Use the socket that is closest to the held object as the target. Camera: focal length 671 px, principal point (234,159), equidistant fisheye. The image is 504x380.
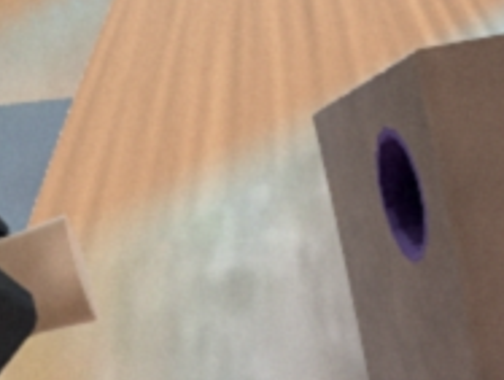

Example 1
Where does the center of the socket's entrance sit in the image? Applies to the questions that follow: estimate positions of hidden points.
(400,195)
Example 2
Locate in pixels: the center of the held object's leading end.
(82,268)
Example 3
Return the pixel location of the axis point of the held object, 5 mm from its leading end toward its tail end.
(38,281)
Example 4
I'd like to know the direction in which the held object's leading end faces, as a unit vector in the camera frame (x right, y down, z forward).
[0.94, -0.29, 0.17]
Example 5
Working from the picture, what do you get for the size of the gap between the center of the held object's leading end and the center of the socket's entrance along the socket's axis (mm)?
37
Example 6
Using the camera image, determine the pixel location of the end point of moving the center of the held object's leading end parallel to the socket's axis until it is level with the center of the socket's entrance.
(415,191)
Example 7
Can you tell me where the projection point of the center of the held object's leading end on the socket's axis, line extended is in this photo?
(90,266)
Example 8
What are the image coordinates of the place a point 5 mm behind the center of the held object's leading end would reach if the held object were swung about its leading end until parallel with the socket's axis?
(38,277)
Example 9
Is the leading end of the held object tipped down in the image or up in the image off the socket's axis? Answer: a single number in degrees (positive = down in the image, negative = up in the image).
-5.0
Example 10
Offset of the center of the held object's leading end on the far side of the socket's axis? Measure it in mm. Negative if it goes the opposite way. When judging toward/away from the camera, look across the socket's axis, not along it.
-6
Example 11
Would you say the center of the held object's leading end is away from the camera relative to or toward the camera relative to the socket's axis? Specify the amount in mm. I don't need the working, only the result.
6 mm toward
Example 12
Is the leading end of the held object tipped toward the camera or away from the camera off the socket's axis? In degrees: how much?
4.4° away
